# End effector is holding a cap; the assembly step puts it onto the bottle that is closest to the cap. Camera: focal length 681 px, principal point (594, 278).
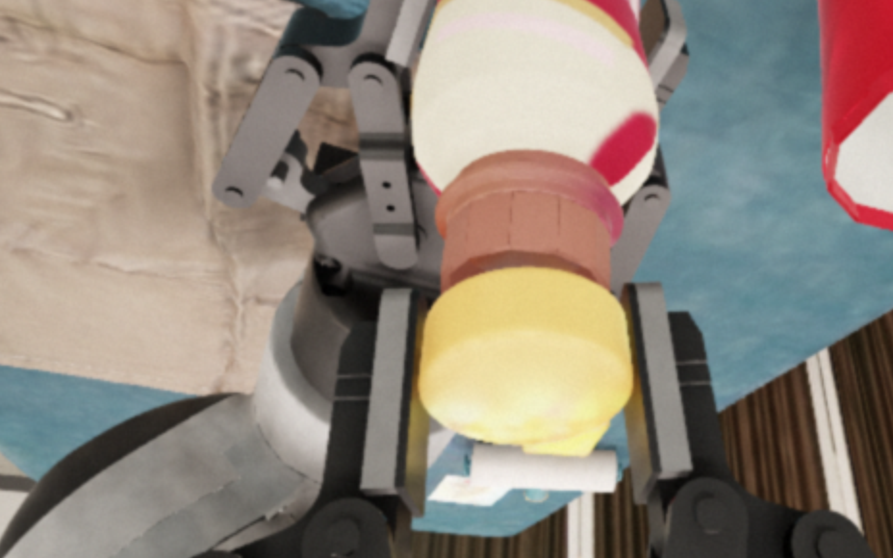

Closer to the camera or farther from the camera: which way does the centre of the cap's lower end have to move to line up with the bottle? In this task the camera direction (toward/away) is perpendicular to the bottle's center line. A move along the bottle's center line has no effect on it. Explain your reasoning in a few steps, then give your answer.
Leading end at (528, 324), bottle at (525, 294)
Gap along the axis ≈ 5.2 mm
Pushed straight on, it lands at (530, 301)
Its miss has a component of 6.9 px farther from the camera
Scale that way ≈ 2.46 px/mm
Offset = 6.9 / 2.46 = 2.8 mm
So: Closer
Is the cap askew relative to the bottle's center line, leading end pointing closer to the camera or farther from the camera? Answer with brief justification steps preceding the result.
If it were straight, the cap would be seen about 63° from end-on
It's seen about 54° from end-on
Its back end leans 63 - 54 = 9° closer to the camera, so its leading end points farther from the camera
So: Farther
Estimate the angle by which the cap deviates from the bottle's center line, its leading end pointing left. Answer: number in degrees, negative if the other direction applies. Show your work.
Leading end at (528, 324)
10 mm back along its center line: (529, 368)
If it were straight, that would be at (525, 372)
The difference has a component of 4.3 px right
At about 5.37 px/mm, that's 4.3 / 5.37 = 0.8 mm
Its back end leans asin(0.8 / 10) = 5° that way, so its leading end points left
So: 5
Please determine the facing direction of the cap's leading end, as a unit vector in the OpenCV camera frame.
[-0.08, -0.77, 0.64]
